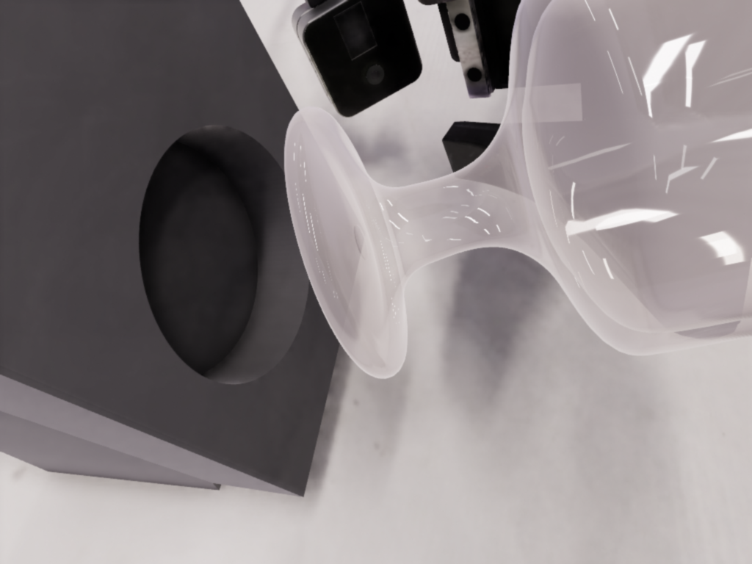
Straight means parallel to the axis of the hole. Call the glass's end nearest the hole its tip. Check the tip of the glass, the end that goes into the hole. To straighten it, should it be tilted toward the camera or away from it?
Away from it

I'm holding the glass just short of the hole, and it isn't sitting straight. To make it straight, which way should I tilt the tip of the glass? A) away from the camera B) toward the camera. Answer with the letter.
A

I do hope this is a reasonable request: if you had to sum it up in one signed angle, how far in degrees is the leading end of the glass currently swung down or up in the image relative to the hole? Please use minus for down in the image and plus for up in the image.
-12°

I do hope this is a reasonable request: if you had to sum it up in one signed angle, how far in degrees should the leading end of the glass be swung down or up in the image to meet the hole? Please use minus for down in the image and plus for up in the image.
+12°
